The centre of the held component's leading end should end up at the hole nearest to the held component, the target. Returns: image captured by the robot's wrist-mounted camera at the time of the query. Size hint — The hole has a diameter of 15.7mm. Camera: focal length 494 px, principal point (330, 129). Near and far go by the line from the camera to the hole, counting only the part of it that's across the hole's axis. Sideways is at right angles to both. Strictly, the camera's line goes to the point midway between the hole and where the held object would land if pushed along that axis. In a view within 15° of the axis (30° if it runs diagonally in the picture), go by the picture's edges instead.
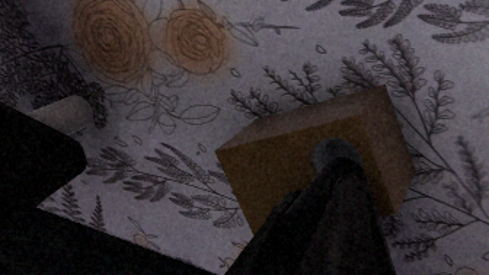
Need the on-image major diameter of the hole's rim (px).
50 px
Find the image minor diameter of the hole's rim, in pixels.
42 px
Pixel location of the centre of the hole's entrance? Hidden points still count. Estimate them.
(337, 162)
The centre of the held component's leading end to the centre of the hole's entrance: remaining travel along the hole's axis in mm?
0.9 mm
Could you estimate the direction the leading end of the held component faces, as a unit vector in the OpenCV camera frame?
[0.30, -0.31, 0.90]
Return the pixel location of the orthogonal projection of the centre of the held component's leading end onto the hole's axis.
(336, 163)
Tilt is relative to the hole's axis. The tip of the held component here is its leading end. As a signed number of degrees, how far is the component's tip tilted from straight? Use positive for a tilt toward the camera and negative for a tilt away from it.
-6°
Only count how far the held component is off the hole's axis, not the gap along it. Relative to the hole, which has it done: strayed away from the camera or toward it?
away
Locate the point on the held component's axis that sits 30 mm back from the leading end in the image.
(312, 225)
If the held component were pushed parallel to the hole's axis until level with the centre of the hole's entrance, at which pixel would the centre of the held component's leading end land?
(344, 178)
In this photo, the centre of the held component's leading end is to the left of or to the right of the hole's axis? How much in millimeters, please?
Right, 4.9 mm
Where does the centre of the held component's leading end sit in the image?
(343, 179)
